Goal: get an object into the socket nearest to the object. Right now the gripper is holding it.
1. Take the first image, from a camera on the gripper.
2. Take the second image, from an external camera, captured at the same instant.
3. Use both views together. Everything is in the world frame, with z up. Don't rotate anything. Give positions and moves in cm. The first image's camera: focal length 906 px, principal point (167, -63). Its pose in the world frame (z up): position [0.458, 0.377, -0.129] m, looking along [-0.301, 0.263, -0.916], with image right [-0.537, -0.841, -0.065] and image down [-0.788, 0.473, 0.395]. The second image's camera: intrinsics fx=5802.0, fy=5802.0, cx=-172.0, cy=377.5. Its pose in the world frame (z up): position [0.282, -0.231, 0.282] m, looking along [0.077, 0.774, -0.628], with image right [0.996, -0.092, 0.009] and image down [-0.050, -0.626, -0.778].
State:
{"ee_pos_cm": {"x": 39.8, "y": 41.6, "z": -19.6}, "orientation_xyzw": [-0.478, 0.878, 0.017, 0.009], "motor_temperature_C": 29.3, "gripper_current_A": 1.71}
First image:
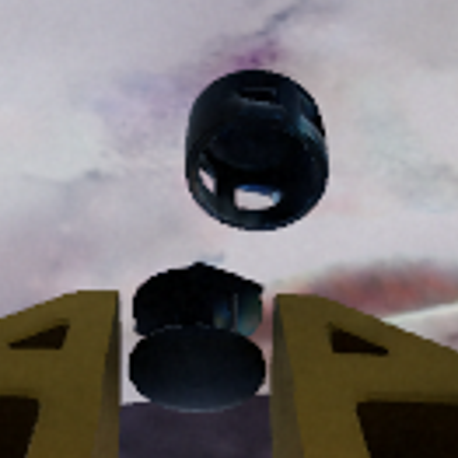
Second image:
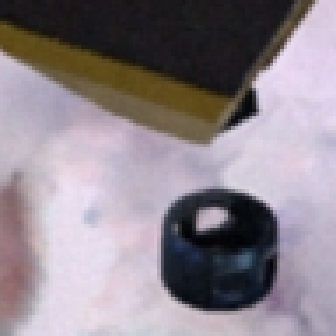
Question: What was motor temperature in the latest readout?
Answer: 29.3 C
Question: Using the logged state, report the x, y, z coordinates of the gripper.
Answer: {"x": 39.8, "y": 41.6, "z": -19.6}
